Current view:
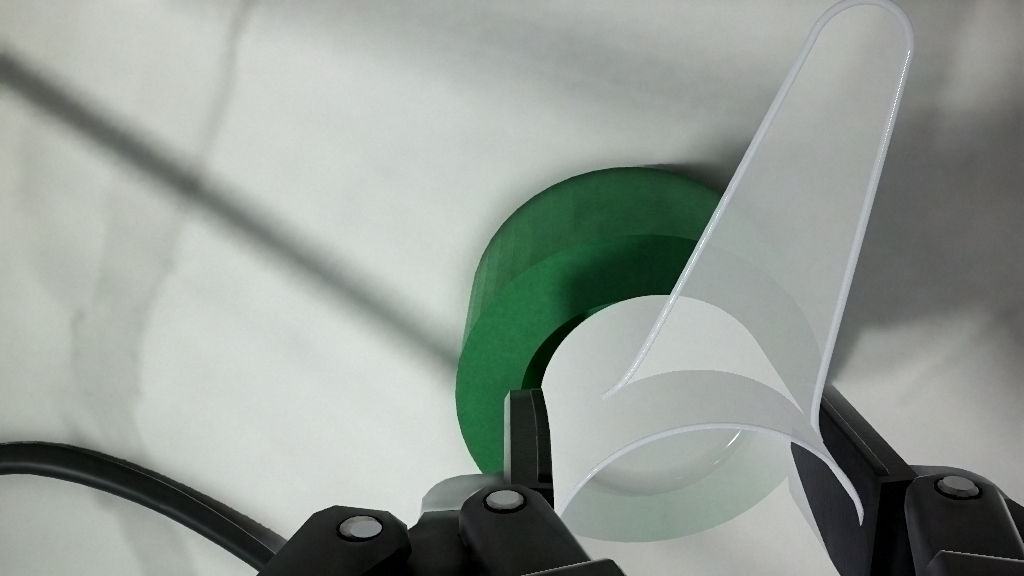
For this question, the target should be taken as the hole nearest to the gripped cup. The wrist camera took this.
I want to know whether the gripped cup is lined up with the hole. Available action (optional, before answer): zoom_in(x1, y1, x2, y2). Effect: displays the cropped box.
zoom_in(410, 96, 890, 576)
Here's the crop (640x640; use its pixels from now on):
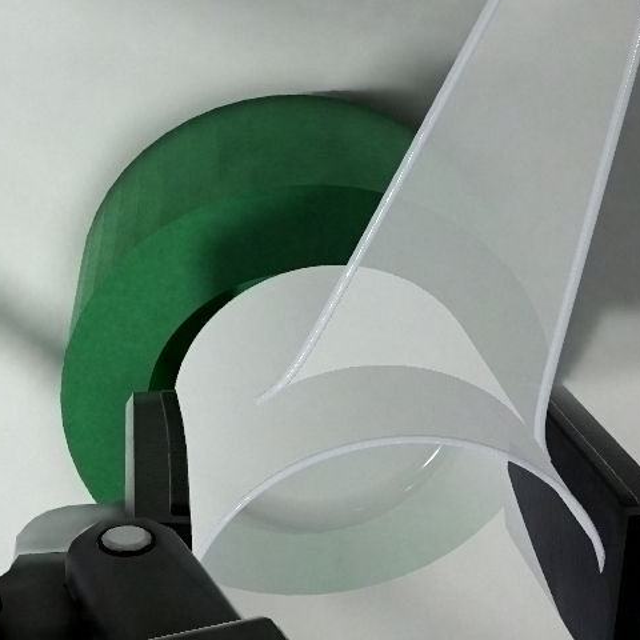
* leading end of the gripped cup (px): [322, 394]
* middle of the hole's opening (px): [303, 410]
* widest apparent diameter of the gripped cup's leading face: 296 px
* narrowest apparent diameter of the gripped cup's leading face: 250 px
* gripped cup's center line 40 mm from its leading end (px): [378, 572]
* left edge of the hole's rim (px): [149, 431]
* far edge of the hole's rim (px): [322, 532]
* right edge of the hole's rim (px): [461, 388]
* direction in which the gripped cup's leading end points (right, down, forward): [-0.03, -0.42, 0.91]
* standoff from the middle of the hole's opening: 3.0 mm
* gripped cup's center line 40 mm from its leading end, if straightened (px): [354, 581]
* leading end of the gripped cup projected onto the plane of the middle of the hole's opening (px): [320, 382]
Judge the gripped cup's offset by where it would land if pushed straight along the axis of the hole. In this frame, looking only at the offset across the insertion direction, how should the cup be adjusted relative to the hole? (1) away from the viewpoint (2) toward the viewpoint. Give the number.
1
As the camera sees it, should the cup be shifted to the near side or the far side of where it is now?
the far side
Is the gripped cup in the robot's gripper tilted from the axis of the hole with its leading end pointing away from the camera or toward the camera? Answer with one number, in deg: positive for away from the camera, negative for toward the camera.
1
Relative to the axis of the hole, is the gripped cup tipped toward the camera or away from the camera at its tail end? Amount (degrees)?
toward, 1 degree
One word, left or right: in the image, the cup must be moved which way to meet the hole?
left
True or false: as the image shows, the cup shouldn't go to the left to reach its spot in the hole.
False
